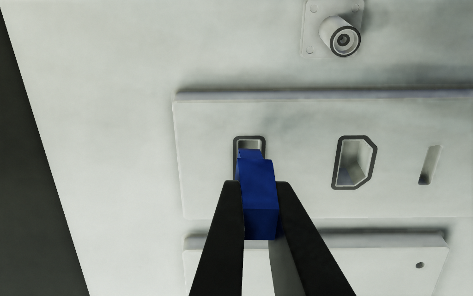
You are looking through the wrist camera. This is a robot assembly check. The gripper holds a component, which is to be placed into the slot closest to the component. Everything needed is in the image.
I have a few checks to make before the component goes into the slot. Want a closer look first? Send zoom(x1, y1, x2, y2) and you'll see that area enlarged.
zoom(150, 70, 350, 270)
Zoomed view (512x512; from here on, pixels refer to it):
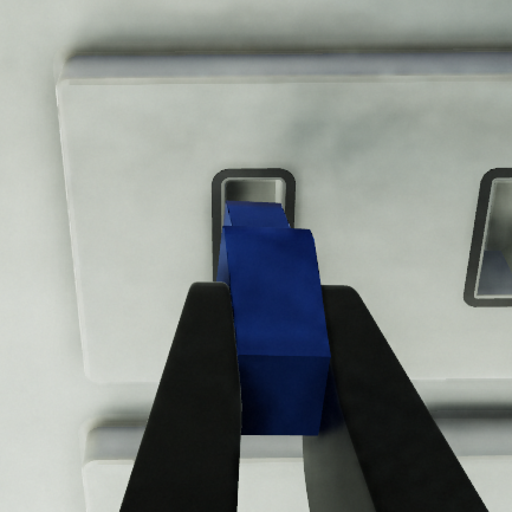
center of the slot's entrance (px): [252, 242]
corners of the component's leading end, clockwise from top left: [225, 200], [281, 202], [263, 331], [211, 330]
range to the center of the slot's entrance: 12.8 cm
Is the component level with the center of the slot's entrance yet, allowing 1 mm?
no
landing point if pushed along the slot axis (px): [242, 212]
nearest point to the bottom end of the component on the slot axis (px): [256, 300]
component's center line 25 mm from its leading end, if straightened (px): [253, 410]
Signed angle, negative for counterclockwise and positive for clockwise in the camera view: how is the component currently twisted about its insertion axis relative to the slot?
6°
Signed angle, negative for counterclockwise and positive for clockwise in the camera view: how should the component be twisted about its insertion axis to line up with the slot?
-6°
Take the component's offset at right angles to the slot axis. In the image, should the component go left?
No
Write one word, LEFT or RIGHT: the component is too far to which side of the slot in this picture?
LEFT
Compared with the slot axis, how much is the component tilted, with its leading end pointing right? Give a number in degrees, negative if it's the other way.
-6
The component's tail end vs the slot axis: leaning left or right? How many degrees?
right, 6 degrees
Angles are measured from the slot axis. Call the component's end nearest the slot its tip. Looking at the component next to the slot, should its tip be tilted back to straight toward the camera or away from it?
Its tip should be tilted back toward the camera.
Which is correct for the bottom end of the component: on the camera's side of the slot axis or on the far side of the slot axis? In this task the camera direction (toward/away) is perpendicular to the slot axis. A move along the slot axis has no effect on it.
camera's side
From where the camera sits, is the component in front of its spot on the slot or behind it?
in front
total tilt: 7 degrees
